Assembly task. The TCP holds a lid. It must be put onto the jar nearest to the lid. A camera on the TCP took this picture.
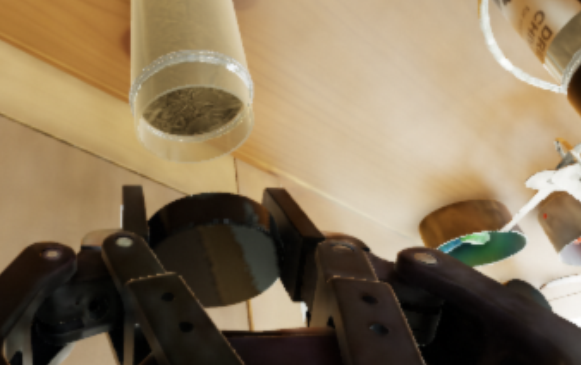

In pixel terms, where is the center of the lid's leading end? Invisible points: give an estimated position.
(207, 239)
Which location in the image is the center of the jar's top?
(193, 127)
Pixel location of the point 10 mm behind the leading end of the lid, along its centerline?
(212, 263)
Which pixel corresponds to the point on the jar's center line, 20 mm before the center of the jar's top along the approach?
(198, 175)
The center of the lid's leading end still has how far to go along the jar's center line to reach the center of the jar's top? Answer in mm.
30.2 mm
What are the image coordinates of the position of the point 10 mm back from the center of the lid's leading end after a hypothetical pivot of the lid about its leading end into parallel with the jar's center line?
(211, 266)
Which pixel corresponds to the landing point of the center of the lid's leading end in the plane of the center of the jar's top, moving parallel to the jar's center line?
(200, 167)
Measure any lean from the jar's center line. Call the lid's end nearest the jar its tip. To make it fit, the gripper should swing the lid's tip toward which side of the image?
Right
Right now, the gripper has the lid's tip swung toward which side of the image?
Left
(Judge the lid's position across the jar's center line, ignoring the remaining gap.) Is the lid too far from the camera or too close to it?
Too far from the camera, by 22.6 mm.
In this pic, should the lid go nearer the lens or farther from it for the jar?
Nearer
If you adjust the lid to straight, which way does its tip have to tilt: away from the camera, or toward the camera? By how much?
Toward the camera, 10 degrees
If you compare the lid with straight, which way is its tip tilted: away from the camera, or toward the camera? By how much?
Away from the camera, 10 degrees
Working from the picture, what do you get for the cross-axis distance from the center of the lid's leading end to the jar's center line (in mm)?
22.6
